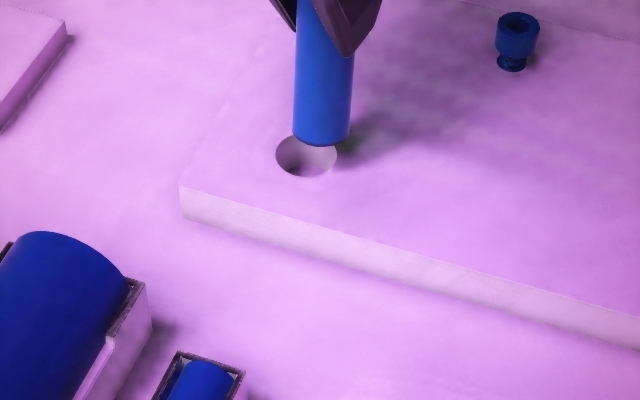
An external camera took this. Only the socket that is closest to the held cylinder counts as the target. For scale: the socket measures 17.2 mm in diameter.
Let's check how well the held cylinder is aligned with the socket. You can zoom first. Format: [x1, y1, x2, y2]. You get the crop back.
[200, 0, 440, 240]
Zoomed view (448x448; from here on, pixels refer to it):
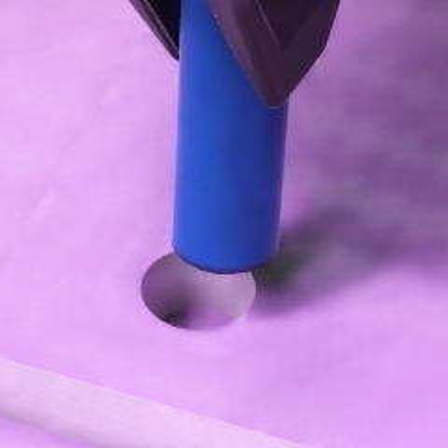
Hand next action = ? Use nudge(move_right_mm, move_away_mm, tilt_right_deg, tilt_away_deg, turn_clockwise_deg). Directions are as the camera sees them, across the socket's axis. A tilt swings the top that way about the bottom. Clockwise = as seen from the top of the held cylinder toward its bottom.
nudge(-4.0, 0.2, -2, -11, 0)
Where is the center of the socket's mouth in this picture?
[198, 287]
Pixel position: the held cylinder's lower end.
[224, 245]
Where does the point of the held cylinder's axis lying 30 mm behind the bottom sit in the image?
[235, 70]
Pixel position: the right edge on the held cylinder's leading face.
[278, 247]
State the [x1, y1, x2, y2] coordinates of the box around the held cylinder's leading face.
[171, 216, 278, 276]
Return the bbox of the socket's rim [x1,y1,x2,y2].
[141, 247, 254, 328]
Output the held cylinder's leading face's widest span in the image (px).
107 px
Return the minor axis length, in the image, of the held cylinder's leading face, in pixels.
60 px
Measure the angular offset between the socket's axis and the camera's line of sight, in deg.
44 deg
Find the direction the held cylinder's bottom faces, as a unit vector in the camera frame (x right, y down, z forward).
[-0.05, 0.79, 0.61]
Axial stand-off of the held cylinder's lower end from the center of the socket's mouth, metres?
0.0093 m
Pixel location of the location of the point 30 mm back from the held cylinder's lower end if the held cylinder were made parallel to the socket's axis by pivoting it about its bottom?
[227, 93]
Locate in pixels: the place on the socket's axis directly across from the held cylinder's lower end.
[198, 244]
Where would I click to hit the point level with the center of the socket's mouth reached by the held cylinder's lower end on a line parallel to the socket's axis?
[224, 288]
